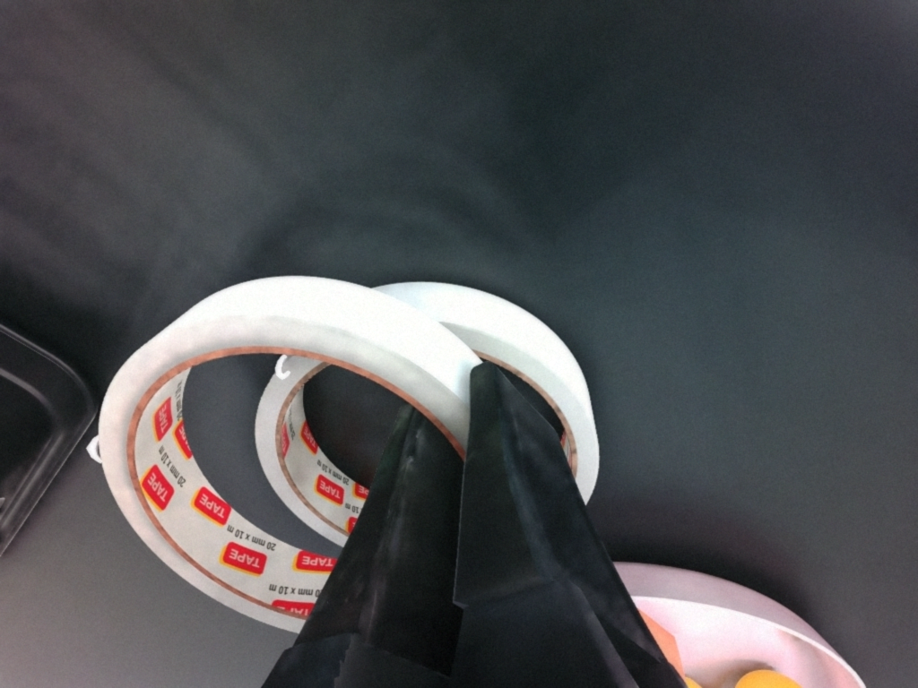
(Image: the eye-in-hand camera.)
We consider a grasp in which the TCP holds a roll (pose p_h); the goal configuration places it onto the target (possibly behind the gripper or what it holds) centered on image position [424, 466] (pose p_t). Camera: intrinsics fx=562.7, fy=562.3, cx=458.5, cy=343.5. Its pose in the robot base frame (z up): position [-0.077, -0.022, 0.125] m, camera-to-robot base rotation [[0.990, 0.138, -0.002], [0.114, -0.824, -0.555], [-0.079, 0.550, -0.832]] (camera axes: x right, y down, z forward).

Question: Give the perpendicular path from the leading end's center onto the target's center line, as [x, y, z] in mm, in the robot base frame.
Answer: [21.7, -9.9, 0.0]
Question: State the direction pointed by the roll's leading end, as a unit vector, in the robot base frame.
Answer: [0.08, -0.07, -1.00]
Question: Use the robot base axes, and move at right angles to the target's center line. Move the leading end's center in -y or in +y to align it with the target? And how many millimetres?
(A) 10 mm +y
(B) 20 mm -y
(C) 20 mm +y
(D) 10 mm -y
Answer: D
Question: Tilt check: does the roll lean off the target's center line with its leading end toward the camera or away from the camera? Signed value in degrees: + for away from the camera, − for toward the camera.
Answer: 3.1
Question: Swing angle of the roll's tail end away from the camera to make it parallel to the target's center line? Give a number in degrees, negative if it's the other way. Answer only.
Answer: 3.1
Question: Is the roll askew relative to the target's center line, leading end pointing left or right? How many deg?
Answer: right, 4.8 degrees
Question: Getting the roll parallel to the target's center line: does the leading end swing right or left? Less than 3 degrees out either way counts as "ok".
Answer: left
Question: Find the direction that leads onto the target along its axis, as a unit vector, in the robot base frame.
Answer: [0.00, 0.00, -1.00]
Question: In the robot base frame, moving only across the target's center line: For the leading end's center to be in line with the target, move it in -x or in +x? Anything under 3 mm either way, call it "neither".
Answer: +x
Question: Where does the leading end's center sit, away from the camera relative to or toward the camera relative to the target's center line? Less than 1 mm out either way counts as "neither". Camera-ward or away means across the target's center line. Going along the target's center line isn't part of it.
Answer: toward
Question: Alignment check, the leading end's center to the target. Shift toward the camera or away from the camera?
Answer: away
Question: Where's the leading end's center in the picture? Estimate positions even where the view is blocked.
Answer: (333, 452)
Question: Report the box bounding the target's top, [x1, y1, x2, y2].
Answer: [253, 319, 597, 570]
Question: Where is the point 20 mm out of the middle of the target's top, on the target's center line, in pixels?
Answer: (413, 528)
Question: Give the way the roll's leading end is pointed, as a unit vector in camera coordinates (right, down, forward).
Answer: [0.15, -0.48, 0.86]
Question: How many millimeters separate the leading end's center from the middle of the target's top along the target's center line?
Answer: 9 mm
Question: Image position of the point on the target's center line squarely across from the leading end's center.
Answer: (419, 493)
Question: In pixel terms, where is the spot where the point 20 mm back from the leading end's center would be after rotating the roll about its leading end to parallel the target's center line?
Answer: (308, 520)
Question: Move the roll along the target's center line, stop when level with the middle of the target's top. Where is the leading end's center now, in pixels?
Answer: (342, 427)
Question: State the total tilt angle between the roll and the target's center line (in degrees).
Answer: 5.7 degrees
